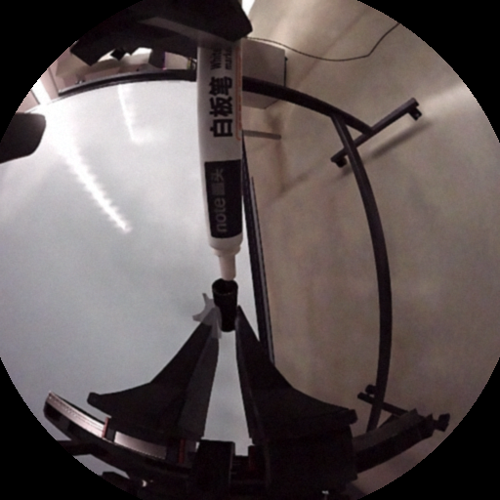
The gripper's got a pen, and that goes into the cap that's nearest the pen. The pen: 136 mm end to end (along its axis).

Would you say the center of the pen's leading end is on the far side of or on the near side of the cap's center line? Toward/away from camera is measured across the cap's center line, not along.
near side
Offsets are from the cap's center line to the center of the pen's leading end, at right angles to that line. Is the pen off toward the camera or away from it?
toward
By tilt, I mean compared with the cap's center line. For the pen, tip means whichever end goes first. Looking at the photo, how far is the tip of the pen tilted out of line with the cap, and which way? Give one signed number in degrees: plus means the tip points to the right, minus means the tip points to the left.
3°
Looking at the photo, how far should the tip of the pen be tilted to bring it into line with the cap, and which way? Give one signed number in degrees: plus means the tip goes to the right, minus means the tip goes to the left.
-3°
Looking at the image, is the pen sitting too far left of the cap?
No
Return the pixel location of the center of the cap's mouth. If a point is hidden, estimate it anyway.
[224, 286]
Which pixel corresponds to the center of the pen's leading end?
[229, 287]
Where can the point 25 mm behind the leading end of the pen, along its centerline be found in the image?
[225, 244]
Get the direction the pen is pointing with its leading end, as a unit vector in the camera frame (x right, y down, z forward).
[0.00, 0.85, 0.53]
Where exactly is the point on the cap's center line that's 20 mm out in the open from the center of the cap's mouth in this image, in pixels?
[223, 254]
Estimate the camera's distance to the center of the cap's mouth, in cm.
10.1 cm
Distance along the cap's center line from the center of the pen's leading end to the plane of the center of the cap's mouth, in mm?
3.3 mm
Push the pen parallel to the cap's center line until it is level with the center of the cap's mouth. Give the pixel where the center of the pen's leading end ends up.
[229, 292]
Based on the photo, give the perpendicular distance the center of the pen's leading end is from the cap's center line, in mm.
5.3
